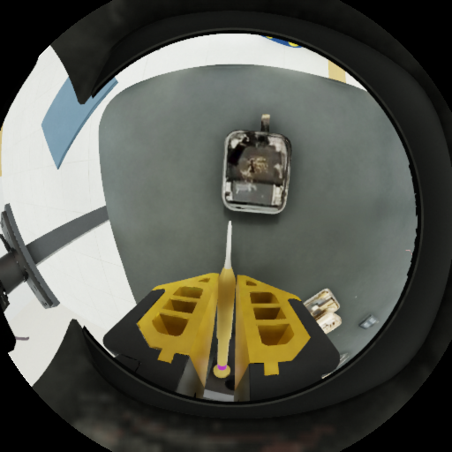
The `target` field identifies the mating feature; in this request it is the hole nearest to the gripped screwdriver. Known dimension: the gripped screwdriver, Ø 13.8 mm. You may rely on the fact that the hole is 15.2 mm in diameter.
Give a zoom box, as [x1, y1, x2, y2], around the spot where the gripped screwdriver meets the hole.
[170, 310, 270, 410]
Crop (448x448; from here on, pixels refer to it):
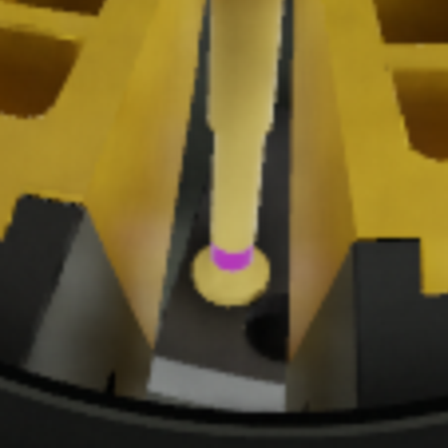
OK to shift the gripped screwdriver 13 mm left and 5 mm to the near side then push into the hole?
No. That move goes the wrong way. Swing the gripped screwdriver's back end 7 degrees right and 9 degrees to the near side, pivoting on its leading end. Shift the gripped screwdriver 13 mm right and 5 mm to the near side. Then guide it straight in.
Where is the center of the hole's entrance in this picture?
(285, 327)
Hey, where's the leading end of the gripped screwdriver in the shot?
(230, 279)
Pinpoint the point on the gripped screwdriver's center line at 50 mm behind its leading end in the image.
(240, 115)
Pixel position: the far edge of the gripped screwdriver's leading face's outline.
(243, 253)
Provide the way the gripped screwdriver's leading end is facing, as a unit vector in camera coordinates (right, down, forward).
[-0.04, 0.98, 0.19]
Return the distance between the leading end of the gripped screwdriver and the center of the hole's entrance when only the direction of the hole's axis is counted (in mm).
4 mm
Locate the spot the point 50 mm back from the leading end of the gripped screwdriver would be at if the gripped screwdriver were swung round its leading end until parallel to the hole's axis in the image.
(264, 163)
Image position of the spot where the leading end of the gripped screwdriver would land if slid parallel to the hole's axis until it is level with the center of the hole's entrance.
(228, 285)
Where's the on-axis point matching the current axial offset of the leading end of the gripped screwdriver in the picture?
(288, 322)
